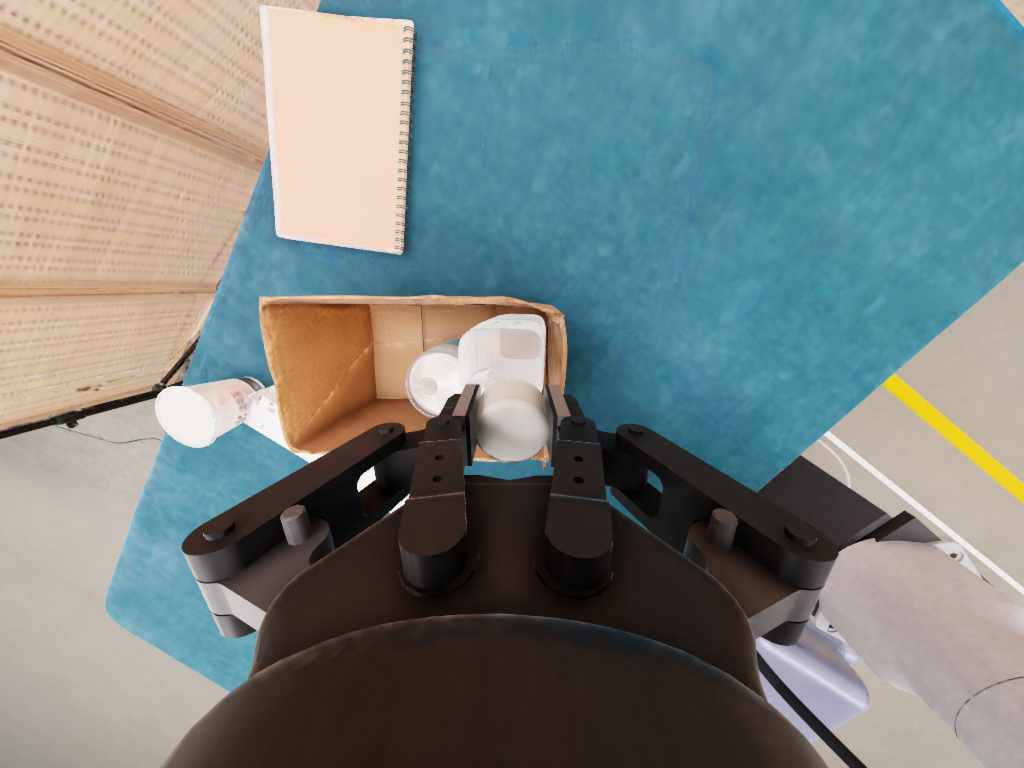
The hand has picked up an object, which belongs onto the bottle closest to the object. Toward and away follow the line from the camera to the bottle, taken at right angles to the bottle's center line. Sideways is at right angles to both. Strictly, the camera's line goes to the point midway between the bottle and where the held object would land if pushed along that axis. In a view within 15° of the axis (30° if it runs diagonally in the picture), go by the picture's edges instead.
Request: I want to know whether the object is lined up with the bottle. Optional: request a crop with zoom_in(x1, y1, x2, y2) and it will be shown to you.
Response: zoom_in(450, 310, 650, 510)
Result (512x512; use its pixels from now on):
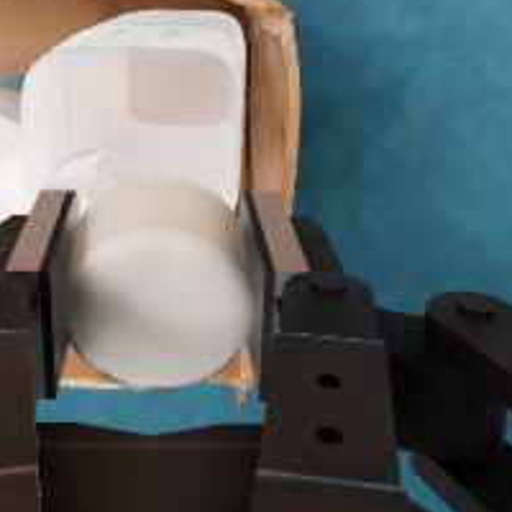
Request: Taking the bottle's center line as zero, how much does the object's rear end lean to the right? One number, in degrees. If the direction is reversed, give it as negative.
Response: 8.7
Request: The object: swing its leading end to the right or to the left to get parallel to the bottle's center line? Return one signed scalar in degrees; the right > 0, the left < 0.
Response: 8.7
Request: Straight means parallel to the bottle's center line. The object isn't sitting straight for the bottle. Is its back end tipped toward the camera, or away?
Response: Away
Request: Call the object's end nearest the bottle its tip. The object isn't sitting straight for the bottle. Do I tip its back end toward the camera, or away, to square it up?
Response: Toward
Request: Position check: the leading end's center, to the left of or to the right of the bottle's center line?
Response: Right
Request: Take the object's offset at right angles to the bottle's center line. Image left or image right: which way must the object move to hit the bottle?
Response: Image left
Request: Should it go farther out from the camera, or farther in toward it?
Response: Farther out from the camera, 7.0 mm.
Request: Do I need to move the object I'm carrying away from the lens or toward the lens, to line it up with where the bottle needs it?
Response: I need to move it away from the lens.
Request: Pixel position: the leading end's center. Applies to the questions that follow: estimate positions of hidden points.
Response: x=159, y=254
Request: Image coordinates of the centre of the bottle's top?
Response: x=92, y=232
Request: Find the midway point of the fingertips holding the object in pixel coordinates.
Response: x=158, y=252
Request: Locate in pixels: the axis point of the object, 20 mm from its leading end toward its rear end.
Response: x=157, y=315
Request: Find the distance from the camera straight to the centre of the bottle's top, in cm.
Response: 17.1 cm
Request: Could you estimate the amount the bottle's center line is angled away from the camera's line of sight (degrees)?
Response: 22.1 degrees
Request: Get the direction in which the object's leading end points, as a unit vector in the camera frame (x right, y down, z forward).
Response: [0.02, -0.43, 0.90]
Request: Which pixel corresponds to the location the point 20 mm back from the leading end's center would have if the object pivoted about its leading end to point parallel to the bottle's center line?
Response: x=145, y=298
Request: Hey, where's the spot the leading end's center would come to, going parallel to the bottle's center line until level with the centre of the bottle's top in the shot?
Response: x=167, y=230
